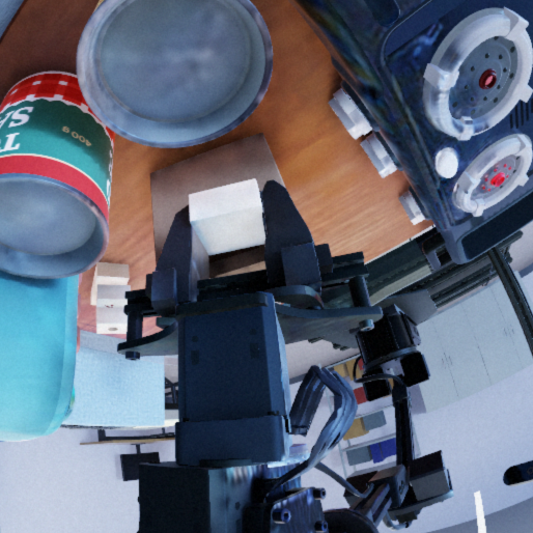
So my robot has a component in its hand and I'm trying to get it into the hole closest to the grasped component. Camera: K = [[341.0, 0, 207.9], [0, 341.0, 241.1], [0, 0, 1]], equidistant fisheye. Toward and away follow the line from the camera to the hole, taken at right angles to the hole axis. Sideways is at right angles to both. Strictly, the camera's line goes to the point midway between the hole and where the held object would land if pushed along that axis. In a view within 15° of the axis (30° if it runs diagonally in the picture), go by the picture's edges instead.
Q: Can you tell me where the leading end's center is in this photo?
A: [237, 236]
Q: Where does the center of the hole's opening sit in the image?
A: [225, 243]
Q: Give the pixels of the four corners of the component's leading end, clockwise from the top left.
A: [206, 230], [265, 216], [271, 242], [208, 256]
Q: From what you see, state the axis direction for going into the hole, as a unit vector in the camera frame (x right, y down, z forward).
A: [0.33, 0.49, 0.81]
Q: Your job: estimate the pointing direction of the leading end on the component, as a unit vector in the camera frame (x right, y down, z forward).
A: [0.28, 0.52, 0.81]
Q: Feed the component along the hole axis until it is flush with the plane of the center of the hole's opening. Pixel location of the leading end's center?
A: [238, 238]
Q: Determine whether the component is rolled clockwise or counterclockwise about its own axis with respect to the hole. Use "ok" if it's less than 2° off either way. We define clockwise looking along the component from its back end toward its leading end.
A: clockwise
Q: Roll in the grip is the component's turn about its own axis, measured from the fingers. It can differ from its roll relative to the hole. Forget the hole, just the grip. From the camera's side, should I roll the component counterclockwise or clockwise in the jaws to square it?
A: clockwise
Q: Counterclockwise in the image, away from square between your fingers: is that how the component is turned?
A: Yes
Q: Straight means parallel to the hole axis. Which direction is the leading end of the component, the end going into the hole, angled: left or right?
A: left
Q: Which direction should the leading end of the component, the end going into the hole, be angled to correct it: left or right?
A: right
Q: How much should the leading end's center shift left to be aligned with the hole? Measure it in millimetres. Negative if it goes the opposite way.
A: 7
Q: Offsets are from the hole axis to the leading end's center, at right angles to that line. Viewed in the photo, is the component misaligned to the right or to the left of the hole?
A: Right
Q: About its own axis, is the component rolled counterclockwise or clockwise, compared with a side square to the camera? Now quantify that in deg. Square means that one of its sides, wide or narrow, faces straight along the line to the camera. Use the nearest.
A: clockwise, 11°
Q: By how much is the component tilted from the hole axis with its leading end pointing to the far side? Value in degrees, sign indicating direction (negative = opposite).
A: 0
